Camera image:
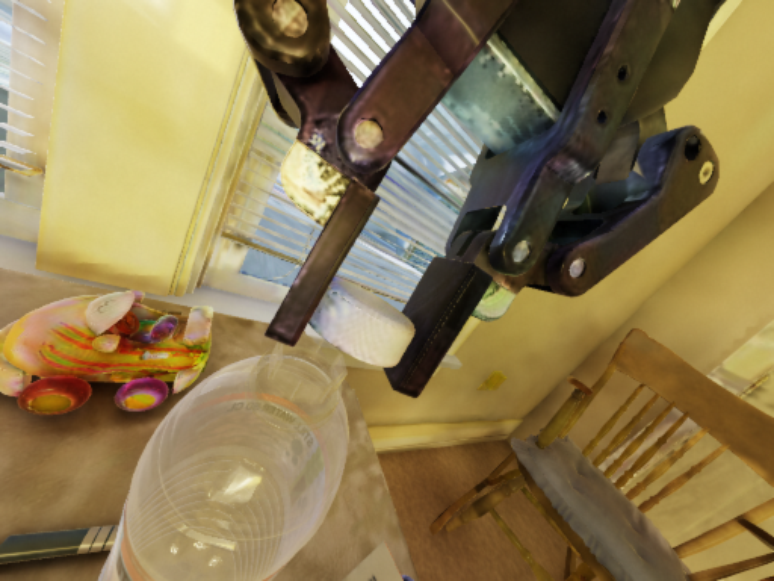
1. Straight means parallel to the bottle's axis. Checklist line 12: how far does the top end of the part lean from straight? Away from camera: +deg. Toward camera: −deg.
11°

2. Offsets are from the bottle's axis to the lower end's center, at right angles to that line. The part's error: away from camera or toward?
Toward the camera.

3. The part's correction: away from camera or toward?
Away from the camera.

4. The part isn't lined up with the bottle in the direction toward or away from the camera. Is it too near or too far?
Too near

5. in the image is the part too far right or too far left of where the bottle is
too far right

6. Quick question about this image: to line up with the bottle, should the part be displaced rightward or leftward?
It should be displaced leftward.

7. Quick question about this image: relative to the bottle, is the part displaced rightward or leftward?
It's displaced rightward.
